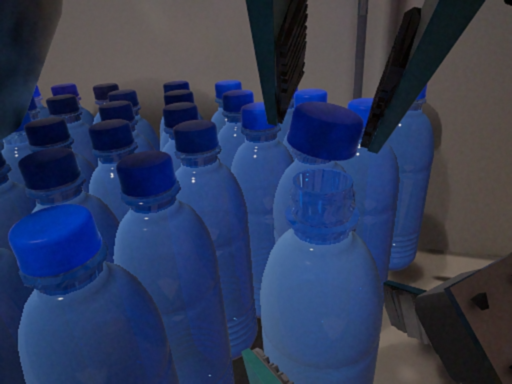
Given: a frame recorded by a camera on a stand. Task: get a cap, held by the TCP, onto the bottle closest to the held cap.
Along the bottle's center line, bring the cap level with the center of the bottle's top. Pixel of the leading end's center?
(320,169)

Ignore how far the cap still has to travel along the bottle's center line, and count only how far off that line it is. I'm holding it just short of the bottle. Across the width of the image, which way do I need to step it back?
To the right.

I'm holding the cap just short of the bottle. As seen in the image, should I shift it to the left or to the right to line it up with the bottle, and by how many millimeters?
To the right, 1 mm

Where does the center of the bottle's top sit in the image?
(322,179)

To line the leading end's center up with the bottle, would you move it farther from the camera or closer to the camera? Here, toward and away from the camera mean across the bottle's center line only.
closer

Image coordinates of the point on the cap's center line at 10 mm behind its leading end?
(327,121)

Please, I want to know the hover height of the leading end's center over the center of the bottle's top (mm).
11 mm

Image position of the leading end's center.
(321,144)

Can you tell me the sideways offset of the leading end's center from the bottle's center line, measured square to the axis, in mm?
10 mm
